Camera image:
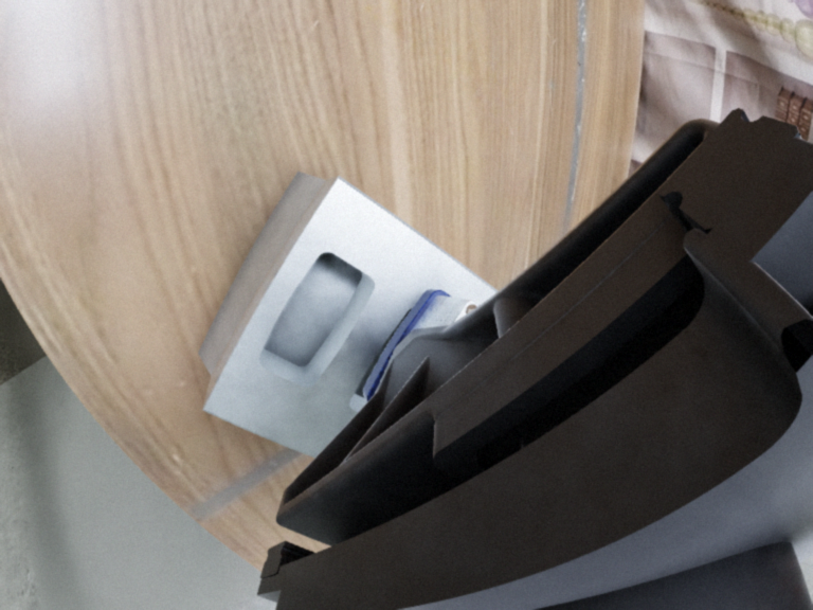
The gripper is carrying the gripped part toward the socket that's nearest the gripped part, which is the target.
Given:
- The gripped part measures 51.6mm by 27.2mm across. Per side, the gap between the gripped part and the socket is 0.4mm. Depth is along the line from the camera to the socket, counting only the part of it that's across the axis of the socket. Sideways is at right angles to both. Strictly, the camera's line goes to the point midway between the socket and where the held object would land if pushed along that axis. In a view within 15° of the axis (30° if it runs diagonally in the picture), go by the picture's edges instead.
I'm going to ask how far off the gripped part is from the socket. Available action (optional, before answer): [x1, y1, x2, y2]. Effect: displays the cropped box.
[290, 170, 580, 460]
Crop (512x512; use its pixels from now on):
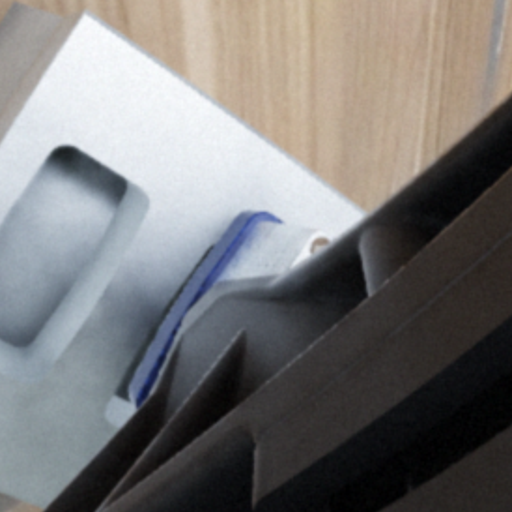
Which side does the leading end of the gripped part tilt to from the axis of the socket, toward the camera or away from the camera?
away
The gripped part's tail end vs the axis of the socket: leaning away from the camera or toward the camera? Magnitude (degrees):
toward, 10.3°
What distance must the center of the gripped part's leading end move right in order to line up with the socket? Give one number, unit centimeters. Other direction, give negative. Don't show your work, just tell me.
-0.9
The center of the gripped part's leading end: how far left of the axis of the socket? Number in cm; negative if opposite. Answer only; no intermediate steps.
-0.9
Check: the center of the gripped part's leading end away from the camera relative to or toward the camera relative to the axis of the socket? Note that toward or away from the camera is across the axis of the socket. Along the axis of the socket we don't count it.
toward
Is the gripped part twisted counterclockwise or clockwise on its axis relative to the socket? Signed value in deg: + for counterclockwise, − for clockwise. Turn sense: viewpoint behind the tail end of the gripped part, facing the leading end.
-2.2
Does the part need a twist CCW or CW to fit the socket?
It needs a 2.2° twist CCW.
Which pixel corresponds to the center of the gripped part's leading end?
x=223, y=326
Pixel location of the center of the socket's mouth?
x=198, y=352
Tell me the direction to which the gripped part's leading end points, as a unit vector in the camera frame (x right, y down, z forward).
[-0.28, -0.08, 0.96]
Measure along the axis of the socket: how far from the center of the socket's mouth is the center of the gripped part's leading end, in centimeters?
0.7 cm
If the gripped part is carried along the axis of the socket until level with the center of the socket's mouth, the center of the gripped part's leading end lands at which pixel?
x=213, y=315
